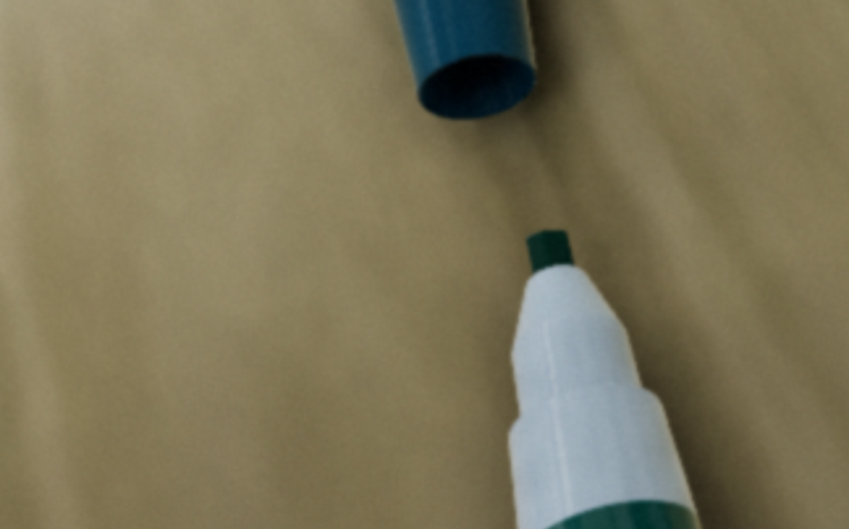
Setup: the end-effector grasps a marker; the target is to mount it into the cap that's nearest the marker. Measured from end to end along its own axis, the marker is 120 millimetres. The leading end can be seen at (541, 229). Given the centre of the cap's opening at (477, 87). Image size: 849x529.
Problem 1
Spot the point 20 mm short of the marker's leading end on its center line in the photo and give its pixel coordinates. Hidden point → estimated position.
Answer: (574, 389)
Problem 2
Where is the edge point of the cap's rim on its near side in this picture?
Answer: (470, 57)
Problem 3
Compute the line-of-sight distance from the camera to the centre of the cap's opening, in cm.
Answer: 19.3 cm
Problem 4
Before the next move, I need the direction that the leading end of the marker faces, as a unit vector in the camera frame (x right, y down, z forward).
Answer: [-0.23, -0.74, 0.63]
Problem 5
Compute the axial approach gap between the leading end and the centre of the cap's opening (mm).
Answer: 19
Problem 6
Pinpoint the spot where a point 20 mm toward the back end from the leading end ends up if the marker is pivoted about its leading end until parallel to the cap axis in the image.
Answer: (577, 399)
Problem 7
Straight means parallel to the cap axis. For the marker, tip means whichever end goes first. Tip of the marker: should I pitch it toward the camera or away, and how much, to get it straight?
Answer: Toward, 7°
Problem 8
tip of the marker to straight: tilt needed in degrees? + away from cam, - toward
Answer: -7°
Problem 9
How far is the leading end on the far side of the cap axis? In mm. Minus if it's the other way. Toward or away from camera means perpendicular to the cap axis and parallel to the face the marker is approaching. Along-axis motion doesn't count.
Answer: 0
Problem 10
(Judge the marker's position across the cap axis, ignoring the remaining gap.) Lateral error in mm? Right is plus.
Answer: 4 mm
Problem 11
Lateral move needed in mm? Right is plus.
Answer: -4 mm
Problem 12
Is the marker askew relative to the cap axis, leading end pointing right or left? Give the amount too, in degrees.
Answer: 0°
